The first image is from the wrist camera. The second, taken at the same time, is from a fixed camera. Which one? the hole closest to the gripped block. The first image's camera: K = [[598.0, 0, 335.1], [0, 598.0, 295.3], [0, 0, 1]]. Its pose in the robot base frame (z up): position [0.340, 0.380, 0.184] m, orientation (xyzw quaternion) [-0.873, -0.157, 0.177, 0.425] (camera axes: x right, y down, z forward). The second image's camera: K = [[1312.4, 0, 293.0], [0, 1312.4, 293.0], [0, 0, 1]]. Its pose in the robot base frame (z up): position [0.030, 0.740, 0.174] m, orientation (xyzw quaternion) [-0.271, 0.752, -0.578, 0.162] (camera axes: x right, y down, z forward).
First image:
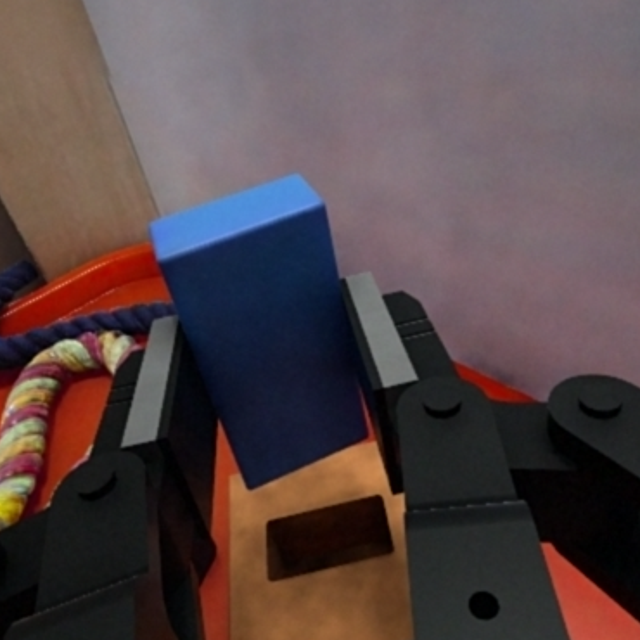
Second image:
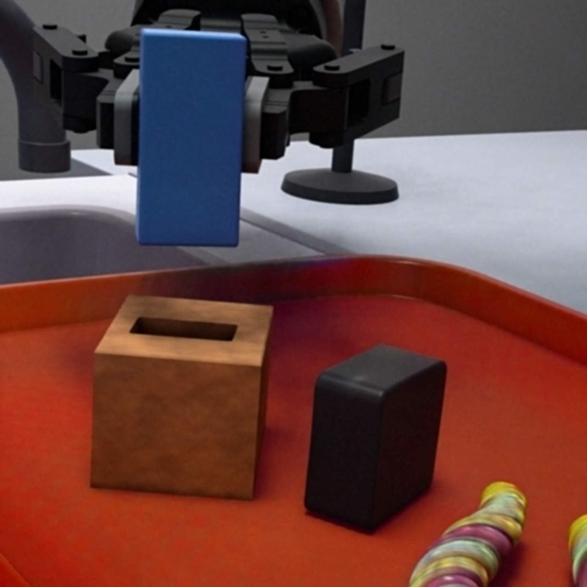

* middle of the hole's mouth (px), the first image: (327, 536)
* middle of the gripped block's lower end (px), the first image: (301, 442)
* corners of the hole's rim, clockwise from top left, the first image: (264, 521), (381, 493), (396, 552), (268, 583)
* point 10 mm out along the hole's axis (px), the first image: (319, 512)
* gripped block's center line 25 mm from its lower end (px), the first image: (276, 363)
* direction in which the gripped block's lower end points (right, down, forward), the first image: [0.17, 0.80, 0.57]
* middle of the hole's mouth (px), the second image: (184, 328)
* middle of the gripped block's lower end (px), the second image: (186, 241)
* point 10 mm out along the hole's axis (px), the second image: (186, 297)
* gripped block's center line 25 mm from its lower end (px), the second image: (190, 157)
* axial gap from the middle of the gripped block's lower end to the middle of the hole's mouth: 29 mm
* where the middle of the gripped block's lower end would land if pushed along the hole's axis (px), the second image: (182, 334)
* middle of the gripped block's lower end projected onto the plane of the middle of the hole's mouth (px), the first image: (324, 516)

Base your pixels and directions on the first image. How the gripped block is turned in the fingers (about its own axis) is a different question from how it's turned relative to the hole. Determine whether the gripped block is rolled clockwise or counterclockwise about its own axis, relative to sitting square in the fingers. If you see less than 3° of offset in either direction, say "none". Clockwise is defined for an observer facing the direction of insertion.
counterclockwise

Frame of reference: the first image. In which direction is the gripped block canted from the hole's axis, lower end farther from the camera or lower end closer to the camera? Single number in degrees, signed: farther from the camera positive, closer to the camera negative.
0.0

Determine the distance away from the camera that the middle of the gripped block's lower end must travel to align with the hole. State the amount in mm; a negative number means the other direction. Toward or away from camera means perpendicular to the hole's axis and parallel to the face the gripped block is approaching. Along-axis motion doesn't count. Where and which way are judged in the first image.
-6

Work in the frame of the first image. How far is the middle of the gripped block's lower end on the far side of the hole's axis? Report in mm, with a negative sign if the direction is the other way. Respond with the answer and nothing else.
+6

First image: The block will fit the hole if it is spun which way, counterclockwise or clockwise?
clockwise

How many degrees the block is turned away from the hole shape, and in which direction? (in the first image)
13.8° counterclockwise

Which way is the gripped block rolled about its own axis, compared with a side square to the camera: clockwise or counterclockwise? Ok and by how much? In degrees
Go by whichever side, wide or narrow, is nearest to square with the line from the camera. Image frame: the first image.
6.2° counterclockwise

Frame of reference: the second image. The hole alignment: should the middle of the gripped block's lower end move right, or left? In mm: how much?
1 mm right

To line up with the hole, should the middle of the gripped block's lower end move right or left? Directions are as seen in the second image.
right
